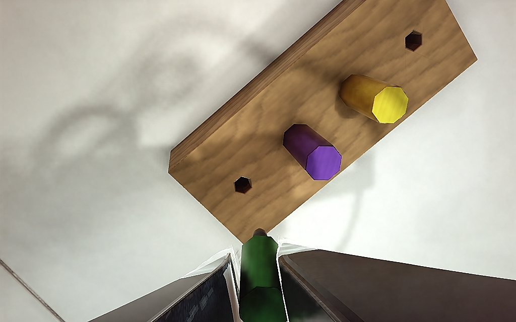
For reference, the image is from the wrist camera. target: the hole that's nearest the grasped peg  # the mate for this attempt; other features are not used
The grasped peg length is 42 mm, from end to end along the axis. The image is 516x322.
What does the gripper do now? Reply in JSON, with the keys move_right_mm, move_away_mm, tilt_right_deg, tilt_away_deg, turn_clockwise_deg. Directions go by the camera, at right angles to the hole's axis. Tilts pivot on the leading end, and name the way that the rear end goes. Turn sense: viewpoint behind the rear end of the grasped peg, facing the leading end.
{"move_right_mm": -0.3, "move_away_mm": -7.0, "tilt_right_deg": 6, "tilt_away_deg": 8, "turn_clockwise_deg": 0}
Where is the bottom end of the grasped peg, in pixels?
(259, 230)
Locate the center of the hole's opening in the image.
(243, 185)
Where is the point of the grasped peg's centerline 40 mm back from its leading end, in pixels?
(264, 304)
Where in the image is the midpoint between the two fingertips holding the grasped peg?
(260, 256)
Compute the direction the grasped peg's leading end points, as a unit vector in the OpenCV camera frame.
[-0.02, -0.23, 0.97]
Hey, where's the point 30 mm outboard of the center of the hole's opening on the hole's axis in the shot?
(256, 225)
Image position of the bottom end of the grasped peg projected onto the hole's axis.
(252, 212)
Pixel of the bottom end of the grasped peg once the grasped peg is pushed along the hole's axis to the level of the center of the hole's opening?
(249, 201)
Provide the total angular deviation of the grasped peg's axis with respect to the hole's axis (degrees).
10.4°
